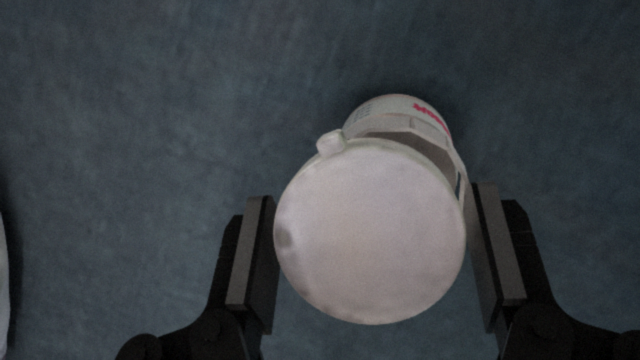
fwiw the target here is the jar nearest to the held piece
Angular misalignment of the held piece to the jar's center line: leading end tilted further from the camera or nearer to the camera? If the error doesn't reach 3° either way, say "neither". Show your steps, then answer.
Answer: If it were straight, the held piece would be seen about 33° from end-on
It's seen about 22° from end-on
Its tail end leans 33 - 22 = 11° nearer to the camera, so its leading end points further from the camera
So: further

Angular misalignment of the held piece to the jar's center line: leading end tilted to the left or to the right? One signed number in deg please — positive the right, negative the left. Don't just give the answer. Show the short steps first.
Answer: Leading end at (368, 223)
10 mm back along its center line: (367, 236)
If it were straight, that would be at (365, 242)
The difference has a component of 0.8 px to the right
At about 3.6 px/mm, that's 0.8 / 3.6 = 0.2 mm
Its tail end leans asin(0.2 / 10) = 1° that way, so its leading end points to the left
So: -1

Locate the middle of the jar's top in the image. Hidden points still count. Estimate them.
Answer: (389, 198)

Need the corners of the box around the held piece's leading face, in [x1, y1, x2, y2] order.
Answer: [283, 137, 459, 301]

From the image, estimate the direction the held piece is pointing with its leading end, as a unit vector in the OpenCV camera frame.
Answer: [0.15, -0.27, 0.95]

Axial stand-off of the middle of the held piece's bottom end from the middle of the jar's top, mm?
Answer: 17.3 mm

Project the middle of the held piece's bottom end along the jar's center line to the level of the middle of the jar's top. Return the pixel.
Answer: (372, 196)
